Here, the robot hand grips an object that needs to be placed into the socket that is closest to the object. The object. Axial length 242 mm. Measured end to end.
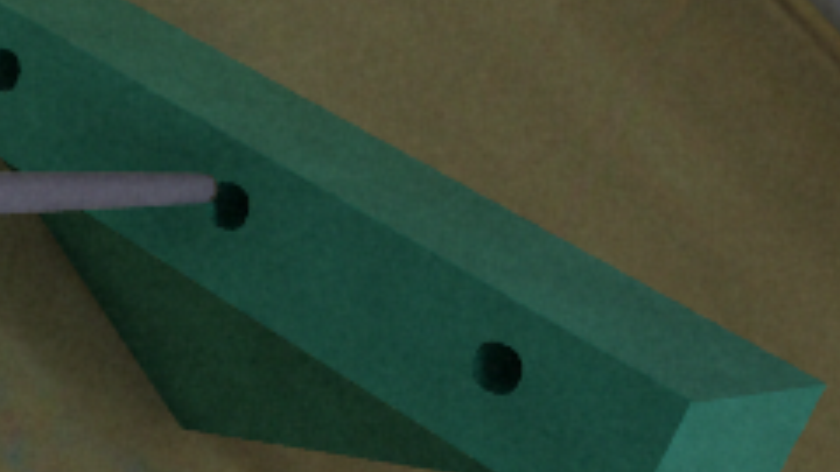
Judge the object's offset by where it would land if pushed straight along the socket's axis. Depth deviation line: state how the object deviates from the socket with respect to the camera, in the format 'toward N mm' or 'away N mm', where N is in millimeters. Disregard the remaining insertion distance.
toward 1.8 mm

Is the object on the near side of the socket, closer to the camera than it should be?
Yes

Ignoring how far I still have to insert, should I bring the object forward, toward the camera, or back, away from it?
I should bring it back.

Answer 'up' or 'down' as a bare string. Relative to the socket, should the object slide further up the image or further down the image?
down

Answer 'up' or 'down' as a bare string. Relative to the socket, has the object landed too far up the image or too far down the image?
up
